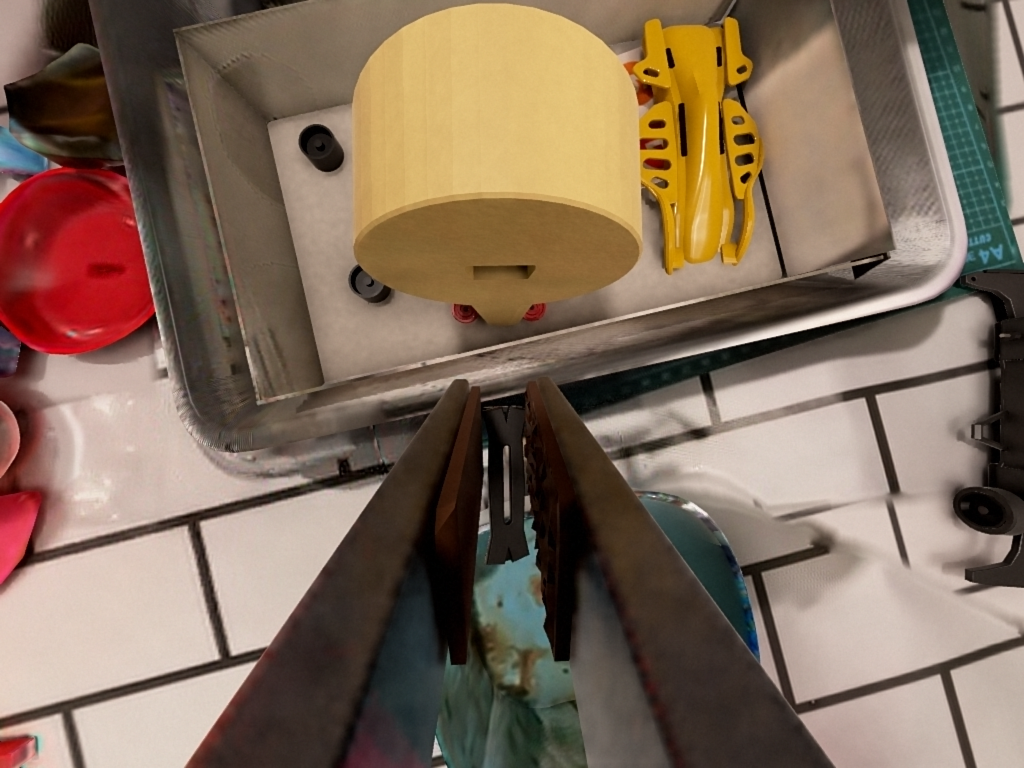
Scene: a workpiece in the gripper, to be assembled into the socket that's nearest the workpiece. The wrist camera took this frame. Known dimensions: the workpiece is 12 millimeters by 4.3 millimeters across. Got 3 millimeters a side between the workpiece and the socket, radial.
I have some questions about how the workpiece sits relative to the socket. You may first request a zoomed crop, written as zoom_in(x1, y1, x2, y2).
zoom_in(310, 210, 710, 610)
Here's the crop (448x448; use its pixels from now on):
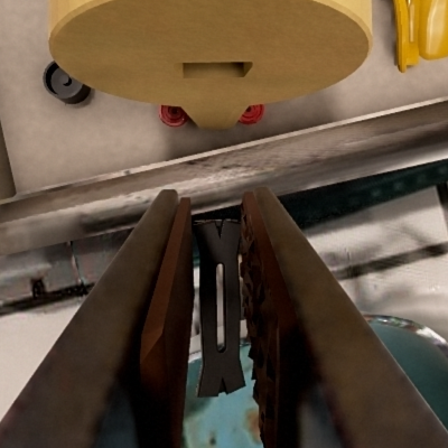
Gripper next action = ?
Twist the workpiece 22° counterclockwise, as seen from its back end. Then guide it straight in.
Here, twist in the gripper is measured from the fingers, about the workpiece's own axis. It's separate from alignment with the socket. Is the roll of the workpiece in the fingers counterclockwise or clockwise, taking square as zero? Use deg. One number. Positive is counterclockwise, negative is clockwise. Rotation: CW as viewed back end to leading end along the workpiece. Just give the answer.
-21
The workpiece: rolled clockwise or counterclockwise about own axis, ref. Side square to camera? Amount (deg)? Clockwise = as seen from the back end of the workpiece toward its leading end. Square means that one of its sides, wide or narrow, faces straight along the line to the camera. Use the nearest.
Clockwise, 21°
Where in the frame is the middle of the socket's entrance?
[213, 70]
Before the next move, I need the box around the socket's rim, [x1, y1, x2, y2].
[172, 61, 252, 78]
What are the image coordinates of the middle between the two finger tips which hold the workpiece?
[216, 245]
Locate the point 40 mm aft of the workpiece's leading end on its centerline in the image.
[219, 392]
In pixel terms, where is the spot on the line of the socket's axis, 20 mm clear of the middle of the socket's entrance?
[214, 156]
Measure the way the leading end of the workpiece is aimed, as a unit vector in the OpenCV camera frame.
[-0.02, -1.00, 0.00]
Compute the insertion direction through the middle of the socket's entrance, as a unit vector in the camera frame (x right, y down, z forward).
[-0.02, -1.00, 0.02]
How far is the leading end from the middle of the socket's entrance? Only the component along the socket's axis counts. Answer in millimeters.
35 mm
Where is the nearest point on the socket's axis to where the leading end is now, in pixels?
[216, 219]
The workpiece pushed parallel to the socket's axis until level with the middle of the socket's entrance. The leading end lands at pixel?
[213, 71]
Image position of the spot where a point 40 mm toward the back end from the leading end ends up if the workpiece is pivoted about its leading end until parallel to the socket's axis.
[219, 393]
